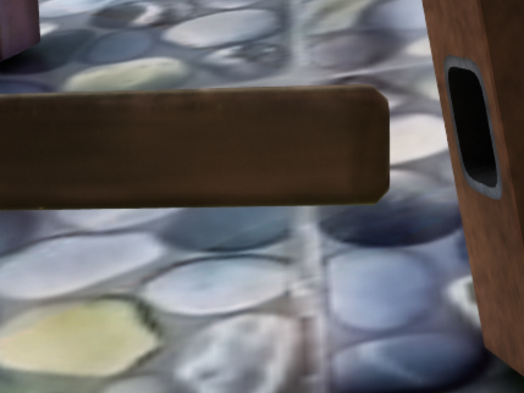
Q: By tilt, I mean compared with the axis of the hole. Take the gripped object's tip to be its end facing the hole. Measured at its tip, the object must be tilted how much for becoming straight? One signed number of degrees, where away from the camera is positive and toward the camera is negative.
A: +3°

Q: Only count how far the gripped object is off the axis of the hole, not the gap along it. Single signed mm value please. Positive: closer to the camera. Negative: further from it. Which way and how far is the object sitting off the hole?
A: 3.5

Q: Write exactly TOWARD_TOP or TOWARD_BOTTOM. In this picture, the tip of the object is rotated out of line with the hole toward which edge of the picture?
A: TOWARD_BOTTOM

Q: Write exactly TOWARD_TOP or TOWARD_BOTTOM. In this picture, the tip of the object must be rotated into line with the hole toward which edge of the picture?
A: TOWARD_TOP

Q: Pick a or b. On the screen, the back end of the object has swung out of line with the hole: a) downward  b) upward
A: b
